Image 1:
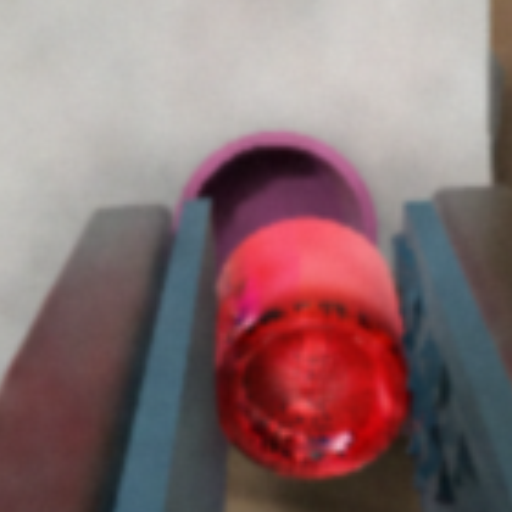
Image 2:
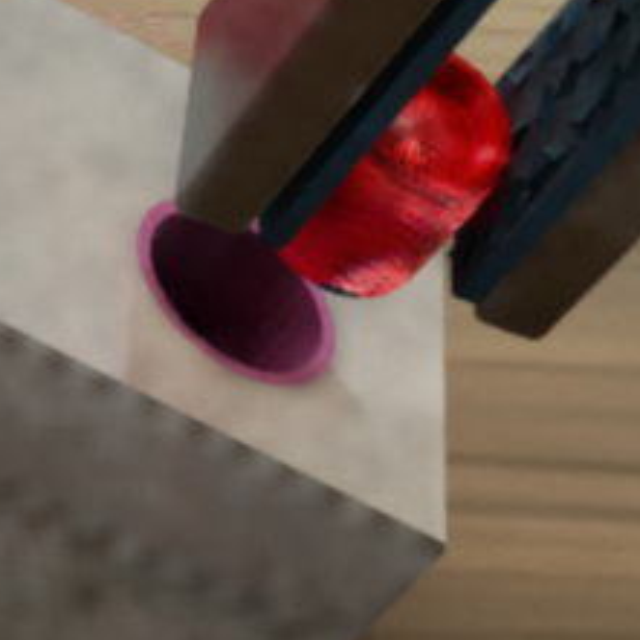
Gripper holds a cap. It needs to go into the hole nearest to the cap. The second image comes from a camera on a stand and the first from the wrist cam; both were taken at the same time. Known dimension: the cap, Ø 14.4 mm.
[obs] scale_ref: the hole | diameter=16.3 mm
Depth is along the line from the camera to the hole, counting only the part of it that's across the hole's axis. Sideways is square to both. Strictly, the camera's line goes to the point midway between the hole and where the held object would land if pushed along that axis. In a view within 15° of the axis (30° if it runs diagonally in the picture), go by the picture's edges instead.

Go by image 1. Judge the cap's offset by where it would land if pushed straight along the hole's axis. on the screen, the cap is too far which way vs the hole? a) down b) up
a
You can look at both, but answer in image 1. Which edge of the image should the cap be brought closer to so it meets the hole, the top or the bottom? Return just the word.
top
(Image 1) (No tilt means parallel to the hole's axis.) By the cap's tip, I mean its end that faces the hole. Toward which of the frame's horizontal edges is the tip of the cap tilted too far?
Toward the top edge
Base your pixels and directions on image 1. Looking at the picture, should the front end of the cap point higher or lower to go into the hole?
lower
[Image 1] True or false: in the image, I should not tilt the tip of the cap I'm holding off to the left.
False
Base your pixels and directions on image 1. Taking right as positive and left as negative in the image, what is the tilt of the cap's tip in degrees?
7°
